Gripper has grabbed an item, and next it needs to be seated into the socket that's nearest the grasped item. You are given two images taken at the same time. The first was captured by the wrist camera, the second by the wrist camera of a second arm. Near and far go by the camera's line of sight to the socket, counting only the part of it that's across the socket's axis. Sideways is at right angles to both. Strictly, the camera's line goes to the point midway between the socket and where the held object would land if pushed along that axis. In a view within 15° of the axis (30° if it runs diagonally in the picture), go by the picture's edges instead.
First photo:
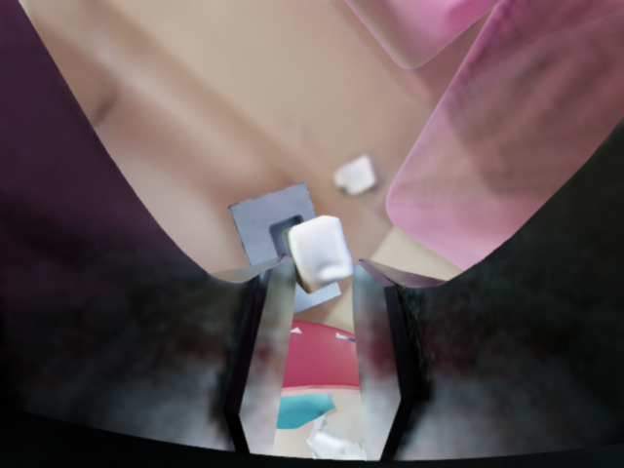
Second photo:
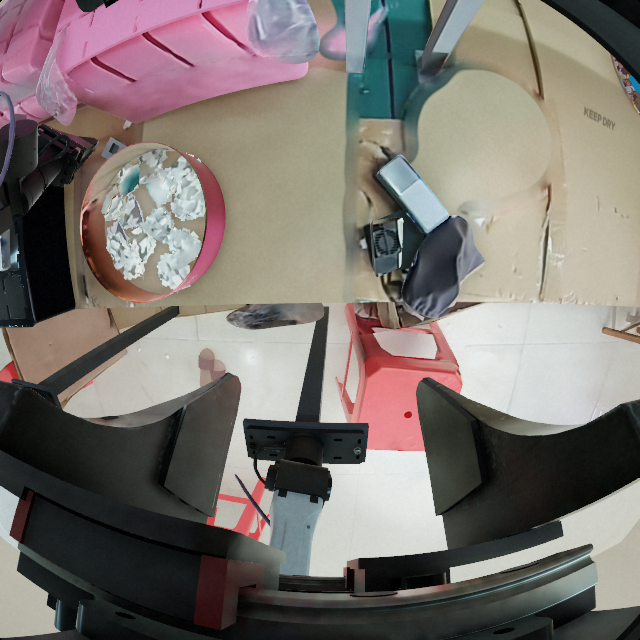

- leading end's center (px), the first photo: (312, 249)
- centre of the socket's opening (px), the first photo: (291, 239)
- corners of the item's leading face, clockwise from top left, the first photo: (279, 230), (327, 214), (343, 268), (297, 285)
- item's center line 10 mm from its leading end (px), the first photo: (319, 253)
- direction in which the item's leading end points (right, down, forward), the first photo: [-0.25, -0.08, 0.97]
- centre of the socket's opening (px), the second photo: (114, 149)
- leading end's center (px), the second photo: (93, 145)
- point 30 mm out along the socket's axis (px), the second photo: (104, 146)
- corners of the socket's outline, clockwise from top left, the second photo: (113, 142), (119, 146), (115, 155), (108, 151)
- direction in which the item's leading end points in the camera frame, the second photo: [0.06, -0.30, 0.95]
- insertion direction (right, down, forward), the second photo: [0.05, -0.29, 0.96]
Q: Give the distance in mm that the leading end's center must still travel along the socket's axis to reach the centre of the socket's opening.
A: Hard to tell at this size: probably 16 to 86 mm. A closer look would settle it.
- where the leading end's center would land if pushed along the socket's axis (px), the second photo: (112, 149)
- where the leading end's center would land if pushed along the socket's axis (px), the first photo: (285, 236)
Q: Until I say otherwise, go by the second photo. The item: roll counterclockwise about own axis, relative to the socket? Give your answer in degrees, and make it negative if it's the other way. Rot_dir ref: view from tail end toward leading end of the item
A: -1
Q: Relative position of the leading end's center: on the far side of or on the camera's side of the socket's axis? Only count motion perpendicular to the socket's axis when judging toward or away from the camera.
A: far side
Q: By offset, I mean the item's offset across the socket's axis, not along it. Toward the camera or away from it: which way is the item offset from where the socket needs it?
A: Away
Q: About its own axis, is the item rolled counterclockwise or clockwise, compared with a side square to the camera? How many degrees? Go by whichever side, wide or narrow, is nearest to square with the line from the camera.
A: Hard to tell from this view: probably between 32° clockwise and 1° clockwise. I'd look again from closer, or from another side.
